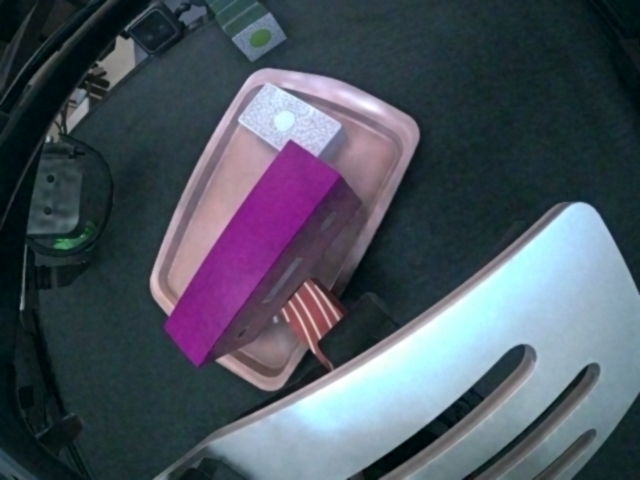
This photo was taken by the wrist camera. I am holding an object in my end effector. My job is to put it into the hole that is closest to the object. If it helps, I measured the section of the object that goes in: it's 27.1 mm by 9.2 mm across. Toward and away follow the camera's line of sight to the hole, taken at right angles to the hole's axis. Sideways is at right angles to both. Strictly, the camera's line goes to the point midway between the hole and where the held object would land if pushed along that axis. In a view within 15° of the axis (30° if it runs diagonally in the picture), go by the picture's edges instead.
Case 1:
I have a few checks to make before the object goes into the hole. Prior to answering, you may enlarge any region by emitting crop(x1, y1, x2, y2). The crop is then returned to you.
crop(240, 230, 370, 360)
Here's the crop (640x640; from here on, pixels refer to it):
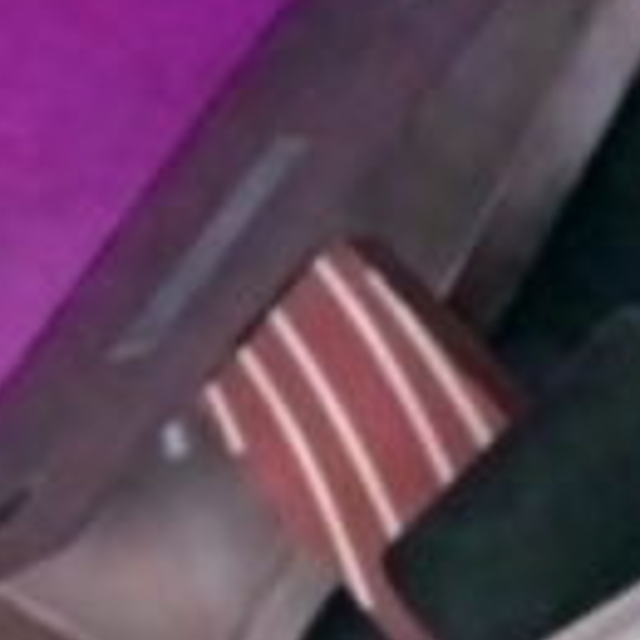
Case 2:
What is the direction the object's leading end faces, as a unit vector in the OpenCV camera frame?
[-0.64, -0.66, 0.38]
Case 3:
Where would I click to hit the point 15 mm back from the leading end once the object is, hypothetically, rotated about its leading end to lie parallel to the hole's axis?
[383, 406]
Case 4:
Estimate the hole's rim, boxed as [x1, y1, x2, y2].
[120, 154, 297, 345]
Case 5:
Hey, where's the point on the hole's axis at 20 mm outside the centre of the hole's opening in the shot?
[340, 367]
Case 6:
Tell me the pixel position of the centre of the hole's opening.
[209, 250]
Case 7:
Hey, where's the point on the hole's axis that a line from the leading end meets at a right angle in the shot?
[283, 317]
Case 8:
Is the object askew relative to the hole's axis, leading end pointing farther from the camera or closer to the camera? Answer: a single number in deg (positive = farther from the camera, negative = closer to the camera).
6
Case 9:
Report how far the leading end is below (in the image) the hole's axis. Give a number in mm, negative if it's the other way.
0
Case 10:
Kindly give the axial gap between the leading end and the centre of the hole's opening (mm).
11
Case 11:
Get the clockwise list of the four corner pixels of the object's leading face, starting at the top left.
[338, 233], [377, 231], [234, 392], [190, 402]
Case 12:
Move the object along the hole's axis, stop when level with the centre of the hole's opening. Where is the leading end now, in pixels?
[209, 250]
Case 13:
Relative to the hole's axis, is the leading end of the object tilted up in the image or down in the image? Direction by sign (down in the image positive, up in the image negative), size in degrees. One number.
-7
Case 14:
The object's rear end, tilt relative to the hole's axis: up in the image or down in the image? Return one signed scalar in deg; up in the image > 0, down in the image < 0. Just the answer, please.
-7
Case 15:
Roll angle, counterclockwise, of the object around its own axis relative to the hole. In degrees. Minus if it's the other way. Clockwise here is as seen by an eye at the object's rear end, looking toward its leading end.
5
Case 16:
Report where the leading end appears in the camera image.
[283, 317]
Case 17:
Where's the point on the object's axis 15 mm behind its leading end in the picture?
[369, 417]
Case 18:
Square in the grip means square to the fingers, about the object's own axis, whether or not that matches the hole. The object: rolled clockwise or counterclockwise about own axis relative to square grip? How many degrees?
6° counterclockwise
